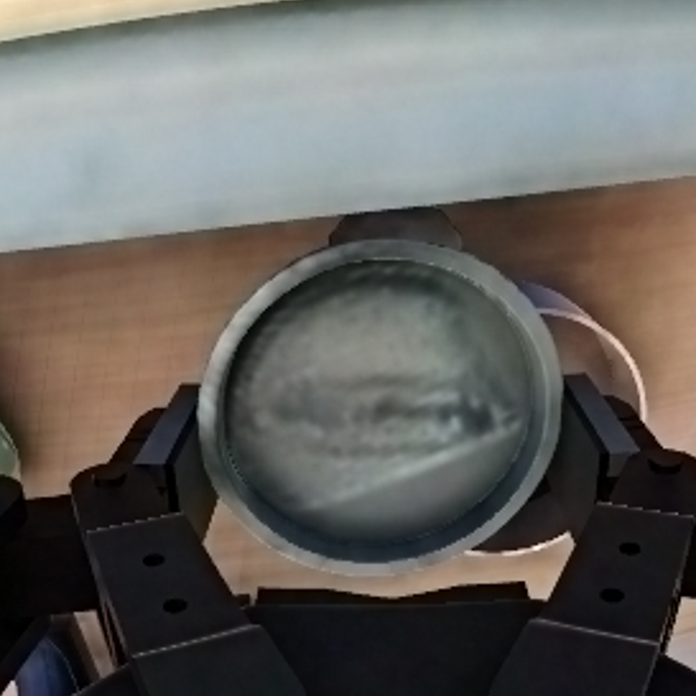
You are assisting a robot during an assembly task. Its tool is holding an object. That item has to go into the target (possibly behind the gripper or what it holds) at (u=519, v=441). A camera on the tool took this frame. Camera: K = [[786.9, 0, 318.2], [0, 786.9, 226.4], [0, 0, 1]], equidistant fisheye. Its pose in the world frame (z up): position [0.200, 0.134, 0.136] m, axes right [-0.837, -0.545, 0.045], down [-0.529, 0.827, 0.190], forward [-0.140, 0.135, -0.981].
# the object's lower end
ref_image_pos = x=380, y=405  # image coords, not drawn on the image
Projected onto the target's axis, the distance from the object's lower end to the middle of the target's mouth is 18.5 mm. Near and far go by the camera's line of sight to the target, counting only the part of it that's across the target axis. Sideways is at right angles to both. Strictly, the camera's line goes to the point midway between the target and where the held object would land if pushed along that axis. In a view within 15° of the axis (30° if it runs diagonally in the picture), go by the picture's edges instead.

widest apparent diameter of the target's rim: 268 px
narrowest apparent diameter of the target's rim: 223 px
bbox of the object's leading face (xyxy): [227, 255, 527, 534]
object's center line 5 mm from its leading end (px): x=383, y=416
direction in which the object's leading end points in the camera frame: [-0.05, -0.18, 0.98]
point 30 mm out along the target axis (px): x=562, y=510
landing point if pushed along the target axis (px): x=369, y=369
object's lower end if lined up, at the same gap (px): x=544, y=481
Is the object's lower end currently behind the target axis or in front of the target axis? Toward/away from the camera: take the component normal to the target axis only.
in front
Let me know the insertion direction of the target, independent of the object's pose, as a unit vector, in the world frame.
[0.00, 0.00, -1.00]
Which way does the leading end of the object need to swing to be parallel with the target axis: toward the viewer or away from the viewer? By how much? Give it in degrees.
1° toward
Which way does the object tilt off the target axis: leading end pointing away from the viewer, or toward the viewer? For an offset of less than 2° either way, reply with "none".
none
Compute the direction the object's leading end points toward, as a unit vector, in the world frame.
[0.00, 0.01, -1.00]
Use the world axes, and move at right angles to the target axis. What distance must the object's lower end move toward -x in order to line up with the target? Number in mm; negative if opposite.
38.4
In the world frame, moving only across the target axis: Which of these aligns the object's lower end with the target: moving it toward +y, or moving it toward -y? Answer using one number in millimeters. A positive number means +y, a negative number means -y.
-2.8
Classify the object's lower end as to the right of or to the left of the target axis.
left
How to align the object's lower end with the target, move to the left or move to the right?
right
